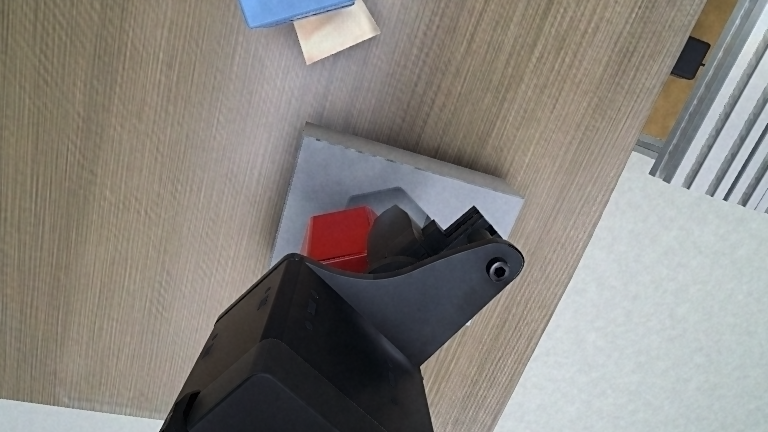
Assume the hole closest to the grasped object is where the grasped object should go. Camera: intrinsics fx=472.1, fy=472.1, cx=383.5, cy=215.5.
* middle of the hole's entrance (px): (383, 231)
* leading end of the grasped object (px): (350, 254)
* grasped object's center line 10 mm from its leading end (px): (351, 266)
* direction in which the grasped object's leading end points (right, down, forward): [-0.11, -0.37, 0.92]
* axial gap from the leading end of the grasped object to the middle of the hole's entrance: 24.9 mm
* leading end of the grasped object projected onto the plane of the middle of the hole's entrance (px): (348, 230)
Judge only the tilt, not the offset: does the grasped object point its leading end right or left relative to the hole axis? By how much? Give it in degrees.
left, 0.1°
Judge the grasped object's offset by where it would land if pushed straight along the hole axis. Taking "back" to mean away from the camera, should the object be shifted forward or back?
back
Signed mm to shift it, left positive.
-15.7 mm
